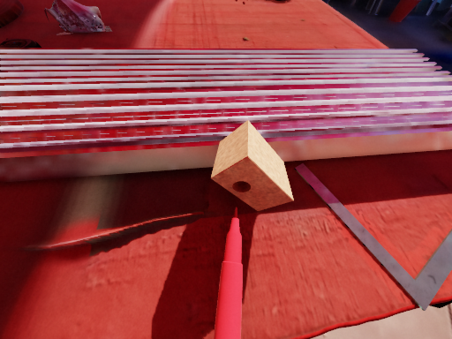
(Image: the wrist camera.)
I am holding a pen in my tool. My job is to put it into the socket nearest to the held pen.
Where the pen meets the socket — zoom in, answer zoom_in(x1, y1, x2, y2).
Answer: zoom_in(150, 130, 280, 260)
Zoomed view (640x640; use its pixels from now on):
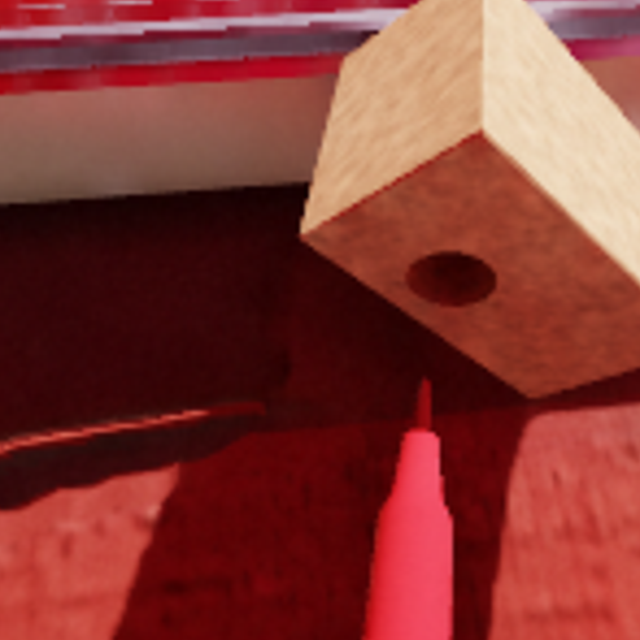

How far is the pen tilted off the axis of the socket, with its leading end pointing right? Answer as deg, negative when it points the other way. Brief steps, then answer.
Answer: Leading end at (425, 378)
20 mm back along its center line: (413, 538)
If it were straight, that would be at (414, 534)
The difference has a component of 0.5 px left
At about 8.61 px/mm, that's 0.5 / 8.61 = 0.1 mm
Its back end leans asin(0.1 / 20) = 0° that way
Final answer: 0

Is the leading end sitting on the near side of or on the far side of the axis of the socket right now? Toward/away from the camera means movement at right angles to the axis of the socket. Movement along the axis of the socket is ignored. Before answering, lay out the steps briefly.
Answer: Leading end at (425, 378), socket at (451, 280)
Gap along the axis ≈ 22.3 mm
Pushed straight in, it lands at (433, 251)
Its miss has a component of 27.7 px to the near side
Scale that way ≈ 3.74 px/mm
Offset = 27.7 / 3.74 = 7.4 mm
Final answer: Near side

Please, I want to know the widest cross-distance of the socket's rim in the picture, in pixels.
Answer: 92

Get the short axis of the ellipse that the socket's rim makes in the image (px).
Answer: 54

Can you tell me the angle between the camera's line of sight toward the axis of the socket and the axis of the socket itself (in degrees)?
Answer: 53

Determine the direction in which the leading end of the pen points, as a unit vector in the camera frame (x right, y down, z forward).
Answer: [0.11, -0.78, 0.62]

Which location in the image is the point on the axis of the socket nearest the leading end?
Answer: (445, 405)
